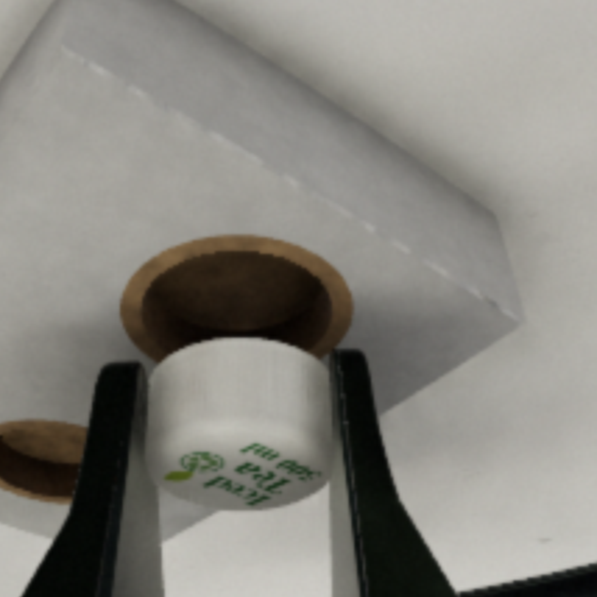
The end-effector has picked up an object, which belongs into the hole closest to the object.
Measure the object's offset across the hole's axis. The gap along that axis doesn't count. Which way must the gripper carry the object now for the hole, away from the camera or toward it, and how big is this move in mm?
Toward the camera, 8 mm.
